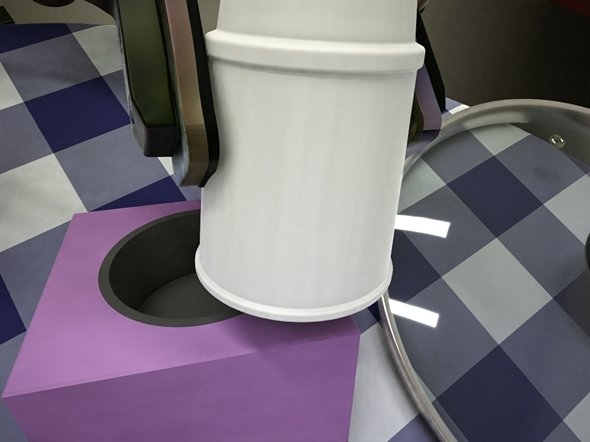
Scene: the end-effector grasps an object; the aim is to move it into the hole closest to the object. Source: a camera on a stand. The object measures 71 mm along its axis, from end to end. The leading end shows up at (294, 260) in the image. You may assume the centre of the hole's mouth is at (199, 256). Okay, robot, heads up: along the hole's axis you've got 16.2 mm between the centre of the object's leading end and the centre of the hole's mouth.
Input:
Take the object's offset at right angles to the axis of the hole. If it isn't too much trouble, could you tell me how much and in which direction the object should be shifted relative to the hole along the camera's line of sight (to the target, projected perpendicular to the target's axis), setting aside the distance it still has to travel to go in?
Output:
26 mm away from the camera

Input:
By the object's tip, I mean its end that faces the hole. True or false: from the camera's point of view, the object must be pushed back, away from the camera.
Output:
True

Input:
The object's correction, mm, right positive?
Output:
-25 mm

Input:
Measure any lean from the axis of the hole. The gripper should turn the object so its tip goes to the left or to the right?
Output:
So the tip goes to the right.

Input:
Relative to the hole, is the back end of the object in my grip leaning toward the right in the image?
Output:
Yes

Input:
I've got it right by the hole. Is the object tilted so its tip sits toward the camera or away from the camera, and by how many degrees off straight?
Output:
Tip toward the camera, 6°

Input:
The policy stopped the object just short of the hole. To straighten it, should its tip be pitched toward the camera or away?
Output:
Its tip should be pitched away from the camera.
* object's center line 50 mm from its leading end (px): (311, 33)
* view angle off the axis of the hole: 53°
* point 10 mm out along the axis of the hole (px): (195, 229)
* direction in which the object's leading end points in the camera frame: [-0.06, 0.89, 0.46]
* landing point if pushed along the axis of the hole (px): (294, 309)
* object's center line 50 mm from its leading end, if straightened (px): (292, 36)
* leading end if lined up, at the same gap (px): (192, 211)
